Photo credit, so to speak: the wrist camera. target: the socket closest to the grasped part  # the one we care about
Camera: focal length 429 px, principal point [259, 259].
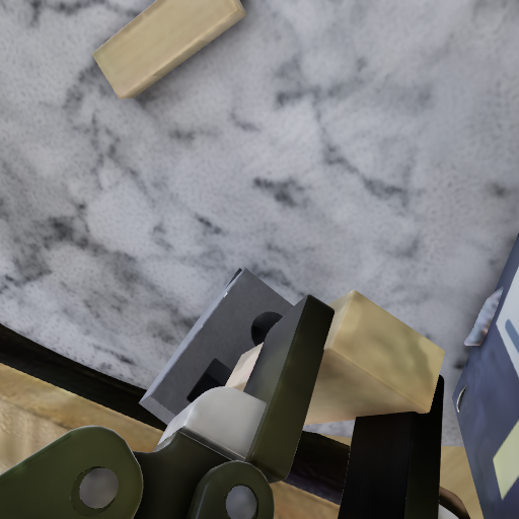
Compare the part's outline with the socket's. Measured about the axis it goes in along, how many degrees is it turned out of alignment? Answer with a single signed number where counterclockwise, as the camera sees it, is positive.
+5 degrees
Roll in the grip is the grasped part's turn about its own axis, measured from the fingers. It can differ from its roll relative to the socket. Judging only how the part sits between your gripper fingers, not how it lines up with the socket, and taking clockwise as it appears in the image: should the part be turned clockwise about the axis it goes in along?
No
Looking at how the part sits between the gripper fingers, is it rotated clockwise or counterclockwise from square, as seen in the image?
Clockwise
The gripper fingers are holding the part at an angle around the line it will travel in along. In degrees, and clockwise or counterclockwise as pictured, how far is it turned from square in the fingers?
2 degrees, clockwise
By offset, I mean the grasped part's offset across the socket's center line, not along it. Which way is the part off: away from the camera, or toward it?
away
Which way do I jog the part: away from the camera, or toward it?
toward
